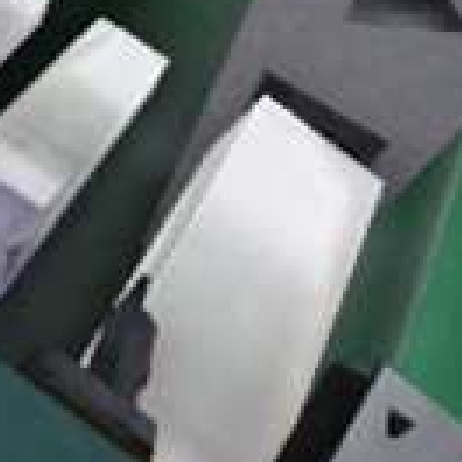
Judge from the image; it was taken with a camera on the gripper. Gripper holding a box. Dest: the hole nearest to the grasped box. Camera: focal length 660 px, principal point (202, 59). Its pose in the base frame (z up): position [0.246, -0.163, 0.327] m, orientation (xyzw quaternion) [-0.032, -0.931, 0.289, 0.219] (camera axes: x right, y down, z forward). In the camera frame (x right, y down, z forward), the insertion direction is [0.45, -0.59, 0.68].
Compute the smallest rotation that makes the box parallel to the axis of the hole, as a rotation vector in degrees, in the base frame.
[2, -2, -2]
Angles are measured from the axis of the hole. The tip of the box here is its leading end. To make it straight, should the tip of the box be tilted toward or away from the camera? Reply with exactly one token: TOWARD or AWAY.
AWAY
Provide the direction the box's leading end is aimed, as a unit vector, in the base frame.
[-0.63, -0.77, 0.06]
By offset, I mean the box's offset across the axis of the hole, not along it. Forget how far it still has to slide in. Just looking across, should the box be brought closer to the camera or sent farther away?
farther away
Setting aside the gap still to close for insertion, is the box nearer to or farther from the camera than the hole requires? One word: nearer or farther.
nearer
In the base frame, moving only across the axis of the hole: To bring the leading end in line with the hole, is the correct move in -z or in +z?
-z
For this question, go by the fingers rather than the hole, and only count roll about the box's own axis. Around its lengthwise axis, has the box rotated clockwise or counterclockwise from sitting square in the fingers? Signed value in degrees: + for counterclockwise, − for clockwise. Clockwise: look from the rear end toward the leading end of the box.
+3
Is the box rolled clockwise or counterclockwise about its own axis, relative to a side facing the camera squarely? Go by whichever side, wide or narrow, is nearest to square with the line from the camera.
clockwise
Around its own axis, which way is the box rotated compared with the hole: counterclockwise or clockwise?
clockwise
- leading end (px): (291, 163)
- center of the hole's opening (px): (302, 141)
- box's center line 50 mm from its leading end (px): (233, 283)
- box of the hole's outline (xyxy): [226, 69, 390, 205]
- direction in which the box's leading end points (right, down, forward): [0.45, -0.63, 0.63]
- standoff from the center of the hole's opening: 14.7 mm
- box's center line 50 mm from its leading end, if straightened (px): (233, 277)
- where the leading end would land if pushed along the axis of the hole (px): (305, 136)
